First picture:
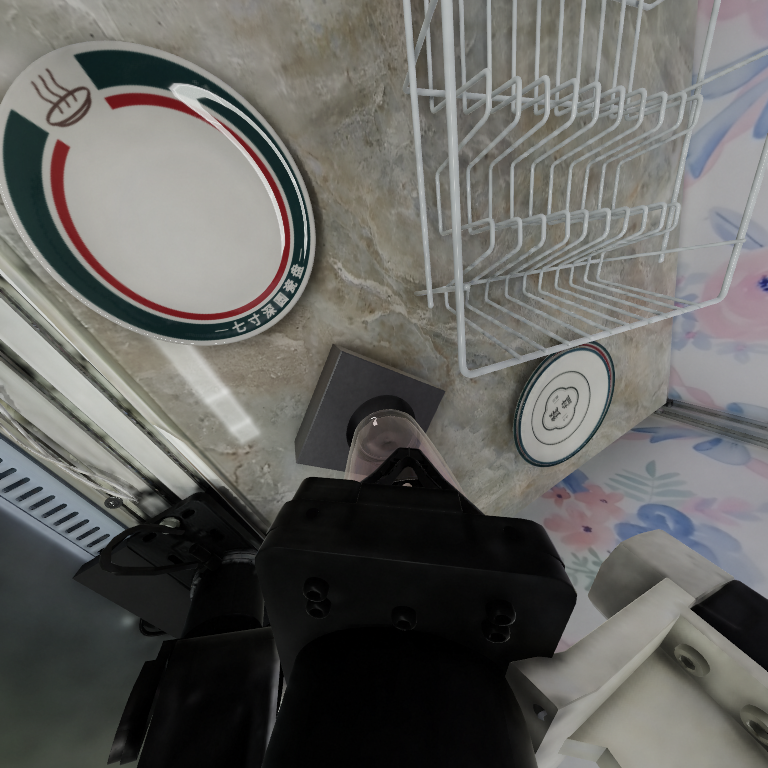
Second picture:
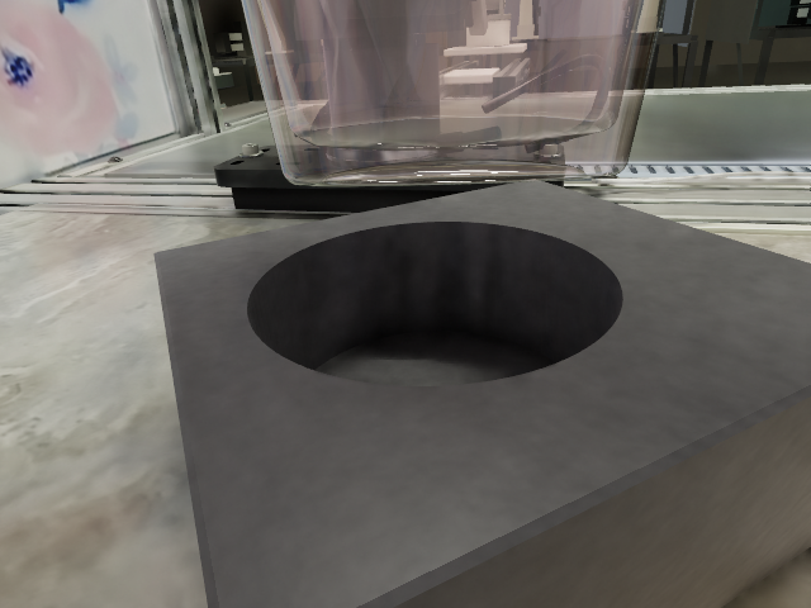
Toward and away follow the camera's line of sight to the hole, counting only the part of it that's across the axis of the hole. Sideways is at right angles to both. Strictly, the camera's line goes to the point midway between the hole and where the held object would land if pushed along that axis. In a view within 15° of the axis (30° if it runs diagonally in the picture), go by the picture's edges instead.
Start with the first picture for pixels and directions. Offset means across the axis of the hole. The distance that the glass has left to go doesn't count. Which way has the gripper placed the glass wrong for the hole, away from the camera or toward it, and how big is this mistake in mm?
Toward the camera, 4 mm.
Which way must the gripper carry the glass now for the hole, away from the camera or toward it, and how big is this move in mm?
Away from the camera, 4 mm.
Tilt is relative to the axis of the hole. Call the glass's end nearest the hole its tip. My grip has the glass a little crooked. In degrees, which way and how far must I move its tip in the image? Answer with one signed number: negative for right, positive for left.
16°
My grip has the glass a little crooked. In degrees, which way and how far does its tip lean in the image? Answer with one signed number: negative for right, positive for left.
-16°
